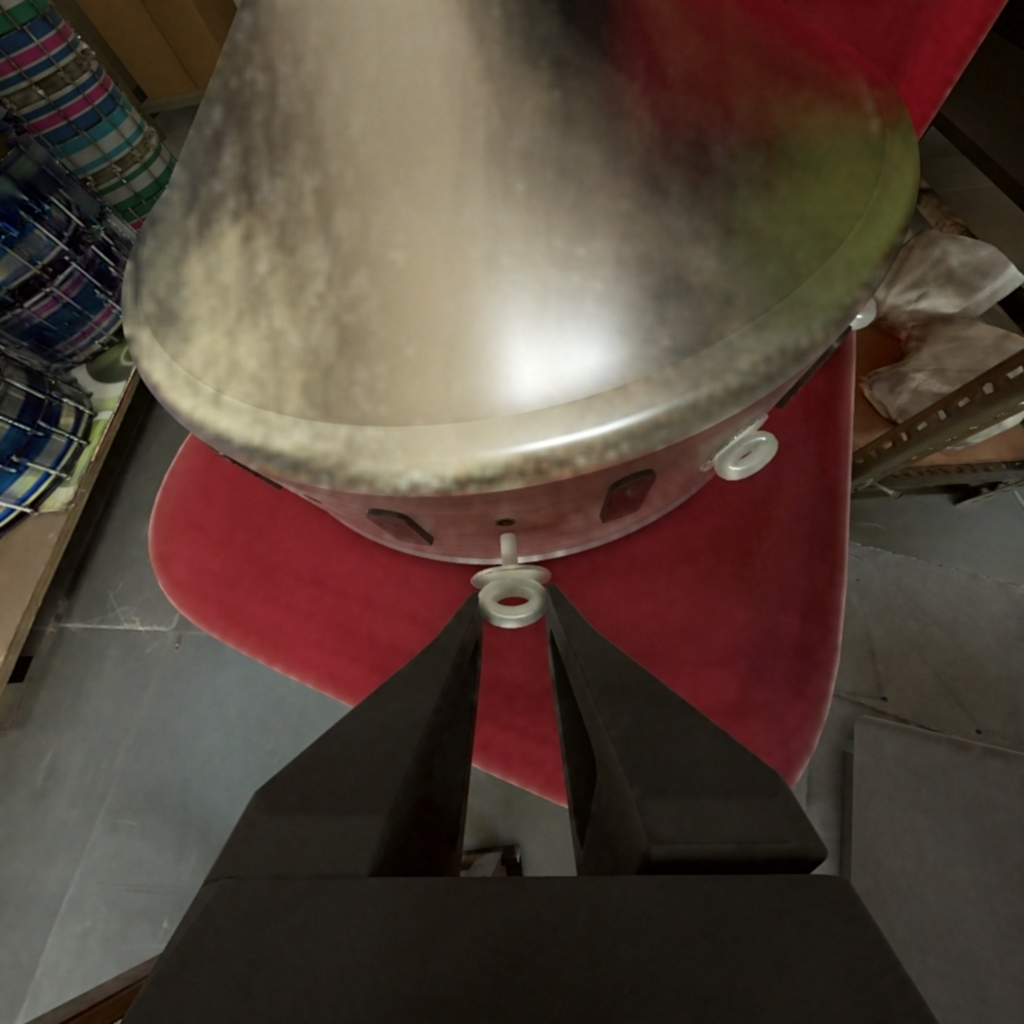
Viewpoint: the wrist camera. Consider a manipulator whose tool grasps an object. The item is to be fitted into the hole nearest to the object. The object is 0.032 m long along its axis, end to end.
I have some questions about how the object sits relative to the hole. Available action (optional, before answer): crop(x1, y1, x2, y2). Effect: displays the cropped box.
crop(460, 490, 600, 630)
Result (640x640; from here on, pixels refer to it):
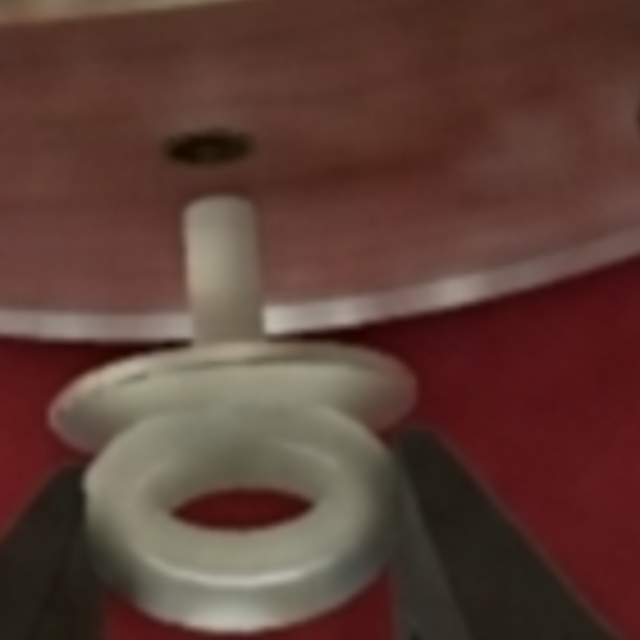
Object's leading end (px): (219, 211)
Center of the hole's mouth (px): (208, 151)
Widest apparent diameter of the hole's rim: 77 px
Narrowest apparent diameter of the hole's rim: 26 px
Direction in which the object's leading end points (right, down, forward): [-0.08, -0.89, 0.45]
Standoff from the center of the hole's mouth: 5.0 mm
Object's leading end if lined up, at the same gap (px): (212, 210)
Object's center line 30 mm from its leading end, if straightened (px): (247, 608)
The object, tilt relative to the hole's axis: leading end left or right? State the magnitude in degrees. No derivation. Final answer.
0°
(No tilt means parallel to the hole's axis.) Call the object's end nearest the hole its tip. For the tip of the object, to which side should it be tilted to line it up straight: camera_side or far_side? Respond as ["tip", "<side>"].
["tip", "camera_side"]
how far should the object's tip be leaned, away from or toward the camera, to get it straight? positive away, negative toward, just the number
-5°
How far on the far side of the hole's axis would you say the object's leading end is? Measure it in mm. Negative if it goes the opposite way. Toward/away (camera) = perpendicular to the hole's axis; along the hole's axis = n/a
+0.4
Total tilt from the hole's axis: 5°
